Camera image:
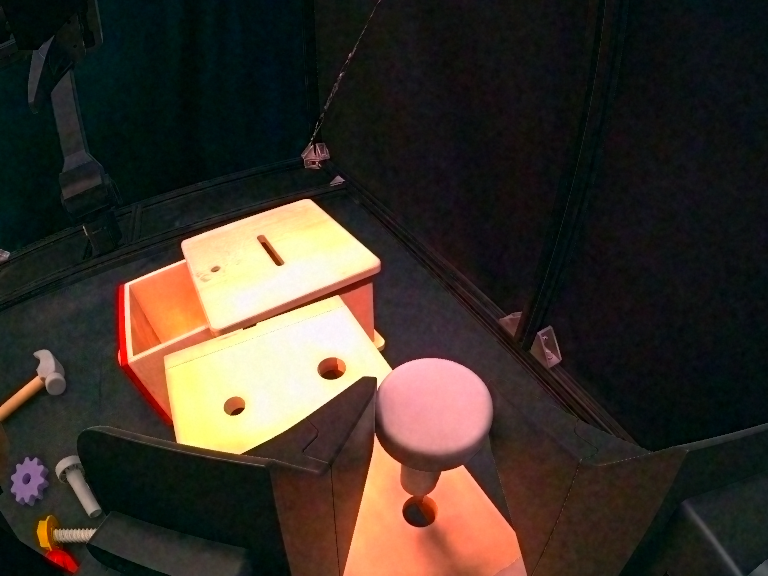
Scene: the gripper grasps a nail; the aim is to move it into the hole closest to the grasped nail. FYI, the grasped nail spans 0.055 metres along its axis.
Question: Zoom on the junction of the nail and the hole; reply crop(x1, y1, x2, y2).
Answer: crop(340, 380, 510, 550)
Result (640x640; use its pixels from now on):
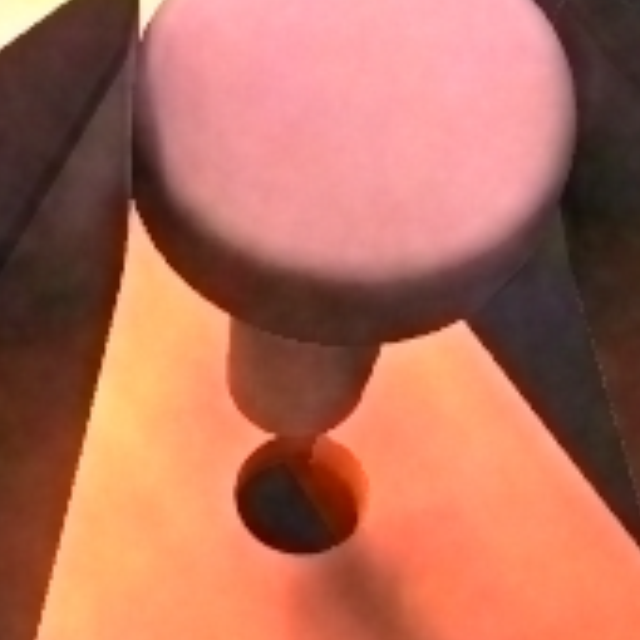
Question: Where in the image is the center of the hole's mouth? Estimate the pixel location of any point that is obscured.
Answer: (302, 493)
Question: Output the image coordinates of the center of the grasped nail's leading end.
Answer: (295, 376)
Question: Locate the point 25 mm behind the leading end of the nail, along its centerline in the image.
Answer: (319, 269)
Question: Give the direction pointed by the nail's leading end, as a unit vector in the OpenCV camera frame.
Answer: [-0.01, 0.78, 0.63]
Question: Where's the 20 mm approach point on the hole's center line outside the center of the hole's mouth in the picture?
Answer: (317, 441)
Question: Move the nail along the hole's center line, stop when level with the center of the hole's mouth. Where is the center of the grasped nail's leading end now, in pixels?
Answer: (276, 465)
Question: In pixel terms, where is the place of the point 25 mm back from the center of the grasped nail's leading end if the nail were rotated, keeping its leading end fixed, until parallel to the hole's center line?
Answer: (317, 274)
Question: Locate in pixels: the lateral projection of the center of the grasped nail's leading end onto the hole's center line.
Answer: (325, 409)
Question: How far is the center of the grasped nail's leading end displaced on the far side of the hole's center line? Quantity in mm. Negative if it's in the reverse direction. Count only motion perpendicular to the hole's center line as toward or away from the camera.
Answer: +2.9
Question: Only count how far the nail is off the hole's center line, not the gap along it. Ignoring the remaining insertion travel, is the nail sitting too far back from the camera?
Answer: Yes.
